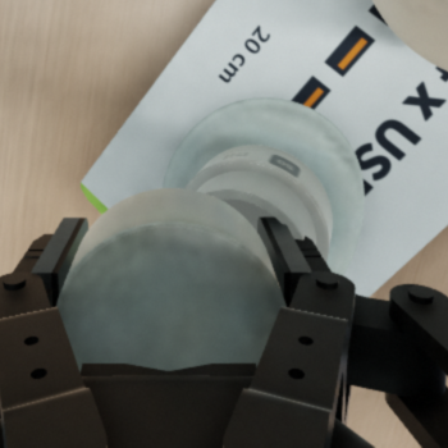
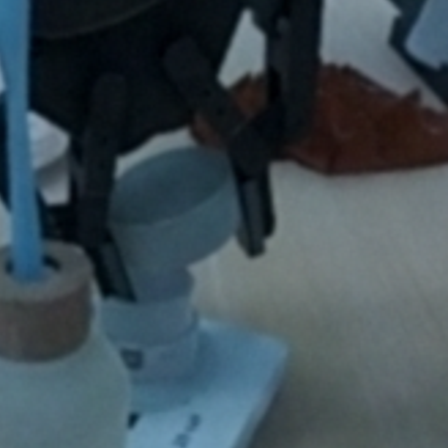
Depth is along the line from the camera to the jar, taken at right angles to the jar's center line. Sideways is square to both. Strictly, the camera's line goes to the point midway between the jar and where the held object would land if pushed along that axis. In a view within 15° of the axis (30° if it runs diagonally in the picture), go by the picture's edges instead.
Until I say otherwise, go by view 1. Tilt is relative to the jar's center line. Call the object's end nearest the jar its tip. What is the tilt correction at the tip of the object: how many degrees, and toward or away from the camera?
10° toward the camera

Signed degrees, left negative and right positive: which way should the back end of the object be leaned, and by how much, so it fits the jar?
-16°

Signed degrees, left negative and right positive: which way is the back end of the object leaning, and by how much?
+16°

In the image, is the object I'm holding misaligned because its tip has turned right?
No

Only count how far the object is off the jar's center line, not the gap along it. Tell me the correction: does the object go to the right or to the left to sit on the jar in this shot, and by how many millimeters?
To the right, 11.5 millimeters
